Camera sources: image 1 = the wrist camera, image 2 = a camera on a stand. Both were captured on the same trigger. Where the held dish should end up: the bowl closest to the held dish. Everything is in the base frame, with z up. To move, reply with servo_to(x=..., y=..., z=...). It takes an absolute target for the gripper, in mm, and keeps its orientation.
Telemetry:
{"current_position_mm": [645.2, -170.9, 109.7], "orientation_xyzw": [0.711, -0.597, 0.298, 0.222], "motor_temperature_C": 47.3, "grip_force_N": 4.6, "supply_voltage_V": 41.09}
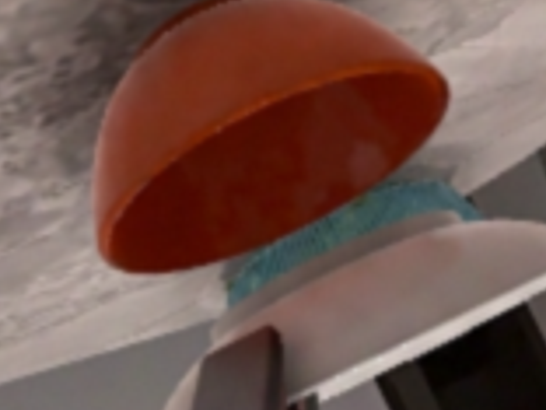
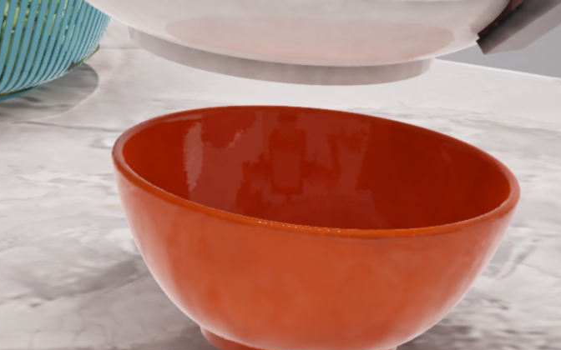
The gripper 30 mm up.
servo_to(x=645.2, y=-170.9, z=139.7)
